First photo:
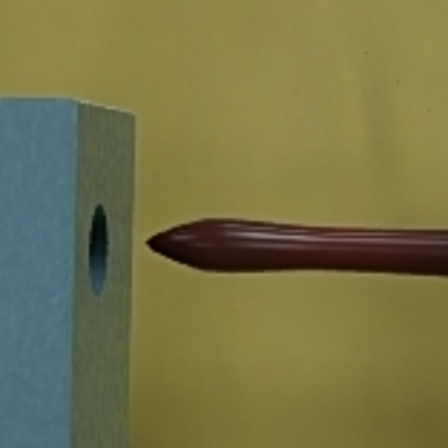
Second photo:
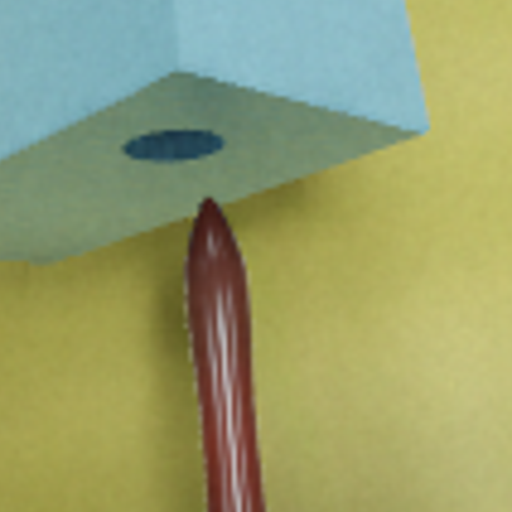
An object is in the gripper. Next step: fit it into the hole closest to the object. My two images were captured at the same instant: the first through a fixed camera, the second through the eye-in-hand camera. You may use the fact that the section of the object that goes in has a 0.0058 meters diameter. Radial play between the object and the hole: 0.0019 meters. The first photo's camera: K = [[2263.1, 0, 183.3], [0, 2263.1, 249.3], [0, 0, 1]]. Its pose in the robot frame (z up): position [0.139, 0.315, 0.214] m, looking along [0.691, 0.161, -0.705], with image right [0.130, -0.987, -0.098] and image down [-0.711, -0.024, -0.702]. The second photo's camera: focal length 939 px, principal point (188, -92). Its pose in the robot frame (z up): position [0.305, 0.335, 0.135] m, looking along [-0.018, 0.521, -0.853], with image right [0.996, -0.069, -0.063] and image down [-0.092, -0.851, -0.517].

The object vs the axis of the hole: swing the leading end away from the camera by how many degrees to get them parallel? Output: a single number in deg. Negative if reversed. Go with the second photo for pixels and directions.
1
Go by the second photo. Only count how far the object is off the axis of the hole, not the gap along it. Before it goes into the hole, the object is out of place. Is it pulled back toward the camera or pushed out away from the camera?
Pushed out
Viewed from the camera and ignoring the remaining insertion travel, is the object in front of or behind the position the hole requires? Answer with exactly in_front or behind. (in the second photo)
behind
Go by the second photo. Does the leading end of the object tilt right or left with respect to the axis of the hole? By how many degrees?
Left, 1 degree
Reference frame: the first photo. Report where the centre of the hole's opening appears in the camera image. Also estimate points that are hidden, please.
(98, 249)
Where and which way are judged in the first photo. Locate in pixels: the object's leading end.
(144, 242)
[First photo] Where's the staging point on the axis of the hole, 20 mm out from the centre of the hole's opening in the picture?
(290, 255)
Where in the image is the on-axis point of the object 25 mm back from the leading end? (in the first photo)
(383, 251)
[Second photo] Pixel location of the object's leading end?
(208, 195)
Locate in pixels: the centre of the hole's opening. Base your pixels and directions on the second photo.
(174, 146)
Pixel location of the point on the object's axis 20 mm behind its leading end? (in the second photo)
(230, 444)
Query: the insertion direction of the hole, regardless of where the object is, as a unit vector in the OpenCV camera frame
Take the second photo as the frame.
[-0.06, -0.85, 0.52]
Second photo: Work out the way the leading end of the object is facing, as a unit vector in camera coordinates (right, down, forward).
[-0.08, -0.86, 0.50]
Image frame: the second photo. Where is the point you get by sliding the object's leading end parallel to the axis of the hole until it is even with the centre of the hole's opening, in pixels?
(204, 149)
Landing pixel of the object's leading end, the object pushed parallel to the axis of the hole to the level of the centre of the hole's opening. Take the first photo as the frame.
(104, 241)
